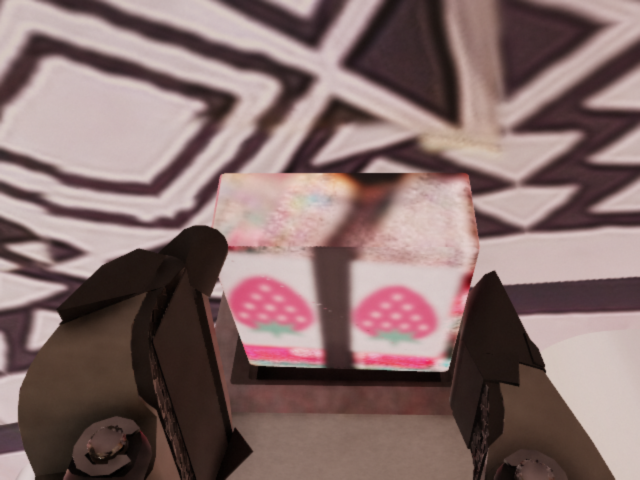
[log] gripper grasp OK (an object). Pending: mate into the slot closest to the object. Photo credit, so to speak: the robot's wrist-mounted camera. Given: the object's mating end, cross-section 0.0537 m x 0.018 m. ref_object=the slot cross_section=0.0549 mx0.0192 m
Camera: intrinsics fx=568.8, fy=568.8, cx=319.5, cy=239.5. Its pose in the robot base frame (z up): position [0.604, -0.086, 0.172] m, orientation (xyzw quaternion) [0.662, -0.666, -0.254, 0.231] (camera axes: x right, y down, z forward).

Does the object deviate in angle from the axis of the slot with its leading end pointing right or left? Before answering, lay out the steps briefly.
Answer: Leading end at x=348, y=338
50 mm back along its center line: x=361, y=234
If it were straight, that would be at x=352, y=190
The difference has a component of 9.9 px right
At about 4.74 px/mm, that's 9.9 / 4.74 = 2.1 mm
Its rear end leans asin(2.1 / 50) = 2° that way, so its leading end points left
Final answer: Left

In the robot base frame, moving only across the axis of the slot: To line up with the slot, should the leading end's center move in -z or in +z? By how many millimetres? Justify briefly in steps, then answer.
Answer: Move right ≈ 0.2 mm, along [0.00, -1.00, 0.03]
Move away from the camera ≈ -0.2 mm, along [0.00, -0.03, -1.00]
z: 0.2 × 0.03 + -0.2 × -1.0 = 0.2 mm
Final answer: 0.2 mm +z

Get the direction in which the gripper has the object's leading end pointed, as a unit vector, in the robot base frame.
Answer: [-0.97, 0.03, -0.26]

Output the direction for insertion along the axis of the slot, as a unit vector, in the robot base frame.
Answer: [-1.00, 0.00, 0.00]

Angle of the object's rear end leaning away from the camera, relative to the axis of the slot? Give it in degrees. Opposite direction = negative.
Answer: -15

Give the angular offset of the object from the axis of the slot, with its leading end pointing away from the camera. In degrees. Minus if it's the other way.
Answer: 15

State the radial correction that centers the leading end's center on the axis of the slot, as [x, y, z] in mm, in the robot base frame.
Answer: [0.0, -0.2, 0.2]

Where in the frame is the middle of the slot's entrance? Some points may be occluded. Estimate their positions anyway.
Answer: x=349, y=352

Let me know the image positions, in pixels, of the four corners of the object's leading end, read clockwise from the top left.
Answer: x=255, y=307, x=441, y=312, x=448, y=373, x=249, y=366

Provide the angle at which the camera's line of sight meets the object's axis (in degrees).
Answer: 25

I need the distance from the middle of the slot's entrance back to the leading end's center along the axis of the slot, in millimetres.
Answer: 5.6

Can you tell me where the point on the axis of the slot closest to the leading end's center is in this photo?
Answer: x=349, y=339

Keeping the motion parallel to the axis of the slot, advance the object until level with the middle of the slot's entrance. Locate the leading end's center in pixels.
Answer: x=348, y=351
